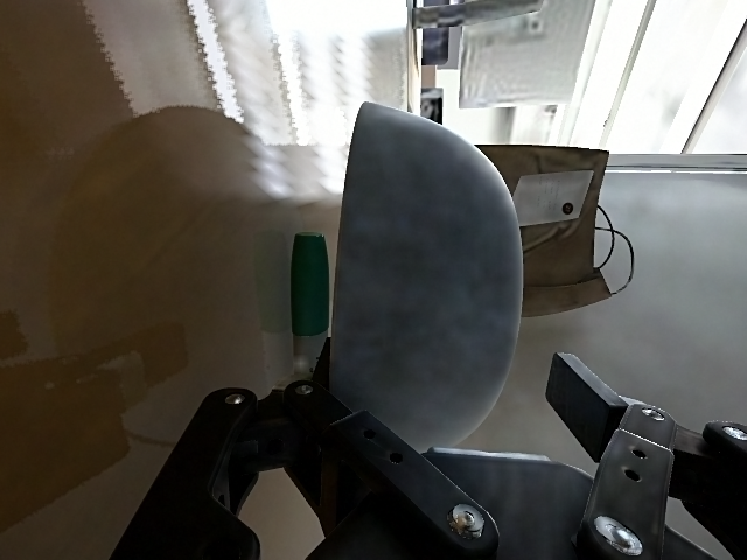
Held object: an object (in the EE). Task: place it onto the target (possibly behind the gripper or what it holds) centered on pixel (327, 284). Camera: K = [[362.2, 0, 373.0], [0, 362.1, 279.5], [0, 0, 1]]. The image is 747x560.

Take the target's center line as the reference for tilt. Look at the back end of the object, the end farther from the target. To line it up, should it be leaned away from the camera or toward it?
Toward it

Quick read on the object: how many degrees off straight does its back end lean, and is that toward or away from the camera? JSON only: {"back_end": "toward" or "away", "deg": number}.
{"back_end": "away", "deg": 9}

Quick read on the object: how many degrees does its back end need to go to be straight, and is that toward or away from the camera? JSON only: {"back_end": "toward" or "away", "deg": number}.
{"back_end": "toward", "deg": 9}
